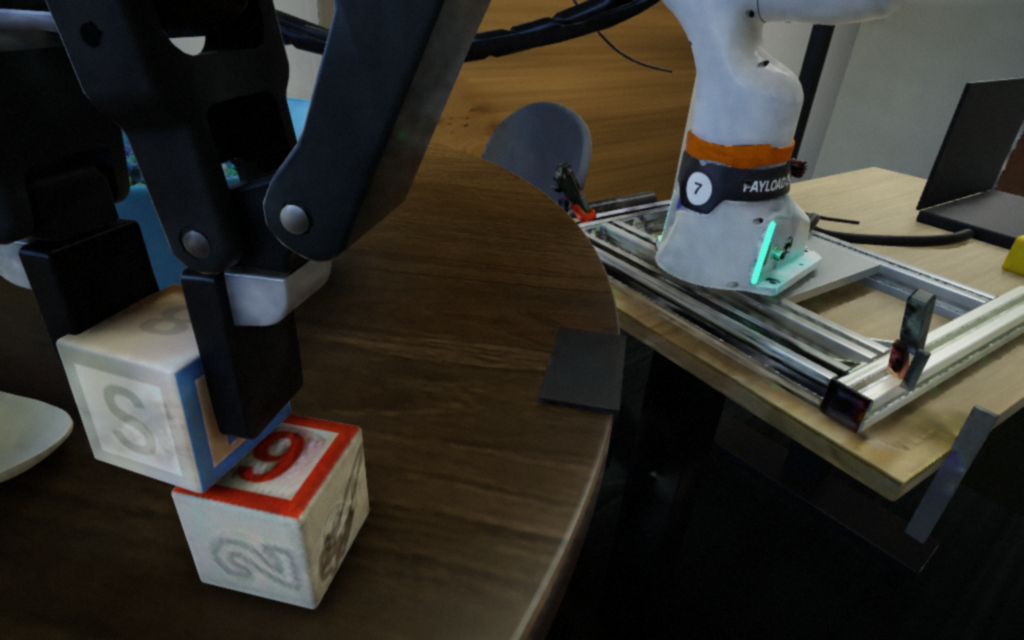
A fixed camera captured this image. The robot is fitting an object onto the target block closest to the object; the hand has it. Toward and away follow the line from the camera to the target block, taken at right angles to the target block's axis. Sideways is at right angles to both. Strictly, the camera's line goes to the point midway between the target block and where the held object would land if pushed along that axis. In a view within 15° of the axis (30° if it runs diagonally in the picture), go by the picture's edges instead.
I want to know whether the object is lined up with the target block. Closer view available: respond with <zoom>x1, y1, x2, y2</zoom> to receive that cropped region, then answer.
<zoom>0, 100, 540, 640</zoom>
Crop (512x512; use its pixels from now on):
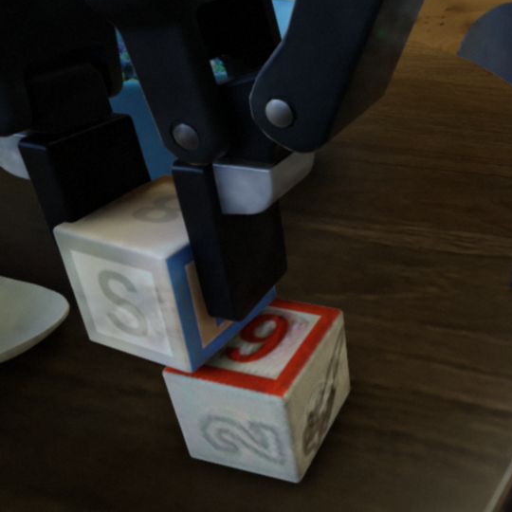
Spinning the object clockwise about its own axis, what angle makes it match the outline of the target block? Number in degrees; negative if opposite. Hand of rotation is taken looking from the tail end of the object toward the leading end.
-6
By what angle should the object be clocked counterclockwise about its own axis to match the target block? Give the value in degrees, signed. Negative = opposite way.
+6
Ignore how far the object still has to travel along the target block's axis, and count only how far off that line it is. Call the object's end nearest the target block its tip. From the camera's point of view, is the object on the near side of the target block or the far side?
The far side.
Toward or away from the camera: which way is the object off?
Away from the camera
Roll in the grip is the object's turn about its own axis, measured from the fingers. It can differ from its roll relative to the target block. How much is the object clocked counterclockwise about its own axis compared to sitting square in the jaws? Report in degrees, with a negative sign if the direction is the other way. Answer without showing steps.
-6
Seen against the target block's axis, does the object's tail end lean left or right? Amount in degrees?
right, 1°
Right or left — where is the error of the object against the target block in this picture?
Left
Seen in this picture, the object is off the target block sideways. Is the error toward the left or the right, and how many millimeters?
Toward the left, 13 mm
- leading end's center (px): (189, 318)
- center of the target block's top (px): (258, 337)
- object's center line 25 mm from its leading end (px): (166, 229)
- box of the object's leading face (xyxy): [88, 272, 278, 377]
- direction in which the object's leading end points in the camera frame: [-0.06, 0.88, 0.48]
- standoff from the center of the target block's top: 2 mm
